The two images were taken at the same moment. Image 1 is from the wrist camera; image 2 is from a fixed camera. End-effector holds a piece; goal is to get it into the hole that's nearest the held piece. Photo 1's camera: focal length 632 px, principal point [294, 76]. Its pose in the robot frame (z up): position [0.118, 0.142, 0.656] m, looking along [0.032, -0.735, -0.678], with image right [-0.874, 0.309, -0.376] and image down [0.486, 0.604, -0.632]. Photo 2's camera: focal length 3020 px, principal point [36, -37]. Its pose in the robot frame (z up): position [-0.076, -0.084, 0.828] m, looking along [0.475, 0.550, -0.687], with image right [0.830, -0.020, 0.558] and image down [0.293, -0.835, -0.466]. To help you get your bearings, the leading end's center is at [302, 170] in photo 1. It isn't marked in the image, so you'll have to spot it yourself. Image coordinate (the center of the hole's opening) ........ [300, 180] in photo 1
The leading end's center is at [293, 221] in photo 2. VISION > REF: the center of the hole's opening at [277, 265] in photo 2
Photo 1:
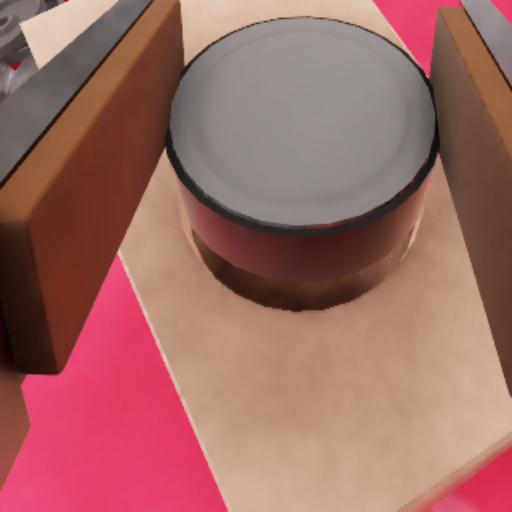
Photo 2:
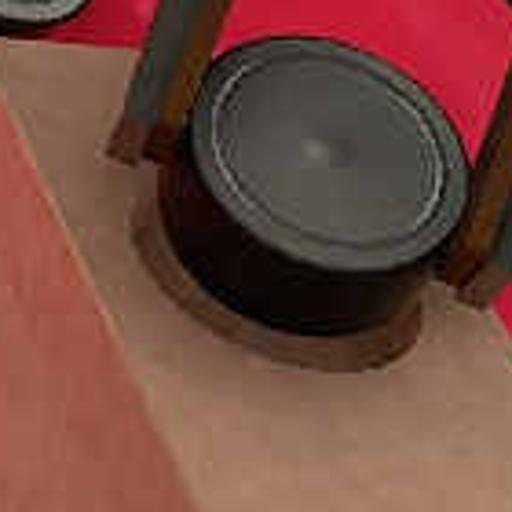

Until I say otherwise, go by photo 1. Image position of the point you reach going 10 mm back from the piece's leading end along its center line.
[302, 126]
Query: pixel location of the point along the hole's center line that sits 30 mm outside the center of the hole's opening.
[294, 101]
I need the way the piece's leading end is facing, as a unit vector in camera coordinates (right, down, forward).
[0.01, 0.67, 0.74]
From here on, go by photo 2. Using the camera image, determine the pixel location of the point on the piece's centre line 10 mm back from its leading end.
[319, 170]
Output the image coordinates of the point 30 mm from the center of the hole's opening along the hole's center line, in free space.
[371, 64]
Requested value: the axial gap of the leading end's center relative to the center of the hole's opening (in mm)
6.4 mm
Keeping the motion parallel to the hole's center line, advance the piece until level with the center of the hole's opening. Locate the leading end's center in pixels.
[274, 262]
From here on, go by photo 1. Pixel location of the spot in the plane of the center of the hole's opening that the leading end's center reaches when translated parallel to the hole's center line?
[303, 182]
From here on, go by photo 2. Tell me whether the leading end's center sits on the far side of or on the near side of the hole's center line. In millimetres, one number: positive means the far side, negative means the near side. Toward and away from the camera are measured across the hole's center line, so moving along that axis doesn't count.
+0.3
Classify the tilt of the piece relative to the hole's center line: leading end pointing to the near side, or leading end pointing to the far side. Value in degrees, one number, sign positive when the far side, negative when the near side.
+17
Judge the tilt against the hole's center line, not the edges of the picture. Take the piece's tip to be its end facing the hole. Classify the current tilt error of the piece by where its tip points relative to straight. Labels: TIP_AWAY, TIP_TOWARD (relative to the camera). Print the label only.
TIP_AWAY
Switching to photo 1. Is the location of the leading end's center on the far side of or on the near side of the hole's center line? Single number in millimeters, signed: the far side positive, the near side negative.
-0.4
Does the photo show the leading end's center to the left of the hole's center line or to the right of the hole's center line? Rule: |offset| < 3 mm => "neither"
neither
